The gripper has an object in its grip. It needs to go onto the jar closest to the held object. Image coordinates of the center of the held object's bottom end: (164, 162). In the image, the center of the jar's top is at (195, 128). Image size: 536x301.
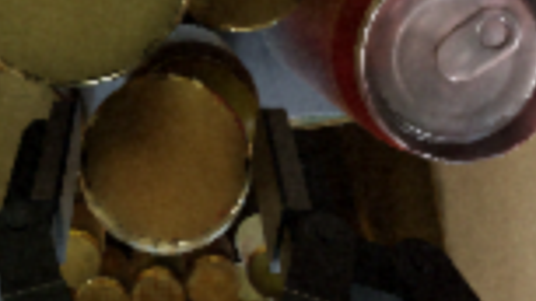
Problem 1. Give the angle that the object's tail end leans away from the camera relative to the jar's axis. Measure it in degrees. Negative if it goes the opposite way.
-29.9

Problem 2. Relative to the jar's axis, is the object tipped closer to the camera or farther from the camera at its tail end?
Closer

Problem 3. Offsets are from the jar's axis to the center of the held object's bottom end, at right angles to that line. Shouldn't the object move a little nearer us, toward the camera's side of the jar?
Yes

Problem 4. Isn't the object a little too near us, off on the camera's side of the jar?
No

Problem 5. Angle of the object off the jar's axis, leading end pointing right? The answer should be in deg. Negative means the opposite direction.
-6.0

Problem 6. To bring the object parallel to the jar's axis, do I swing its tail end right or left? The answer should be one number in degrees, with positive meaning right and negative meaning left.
-6.0

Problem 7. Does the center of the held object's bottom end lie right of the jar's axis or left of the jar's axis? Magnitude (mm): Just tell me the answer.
Left, 11.6 mm

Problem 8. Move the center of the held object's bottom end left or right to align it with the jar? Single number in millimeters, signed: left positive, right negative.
-11.6

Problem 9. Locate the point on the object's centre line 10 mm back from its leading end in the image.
(165, 155)

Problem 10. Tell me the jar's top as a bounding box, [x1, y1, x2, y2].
[128, 62, 262, 193]

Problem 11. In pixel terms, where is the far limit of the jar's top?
(208, 192)

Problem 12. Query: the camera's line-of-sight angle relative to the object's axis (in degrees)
11.3°

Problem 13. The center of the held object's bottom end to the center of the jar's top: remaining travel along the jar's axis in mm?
Can't tell exactly at this size: probably 9 to 32 mm. A closer look would settle it.

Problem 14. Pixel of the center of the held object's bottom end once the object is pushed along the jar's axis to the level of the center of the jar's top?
(162, 145)

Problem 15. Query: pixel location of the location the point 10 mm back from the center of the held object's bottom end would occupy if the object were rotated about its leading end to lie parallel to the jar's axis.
(165, 174)
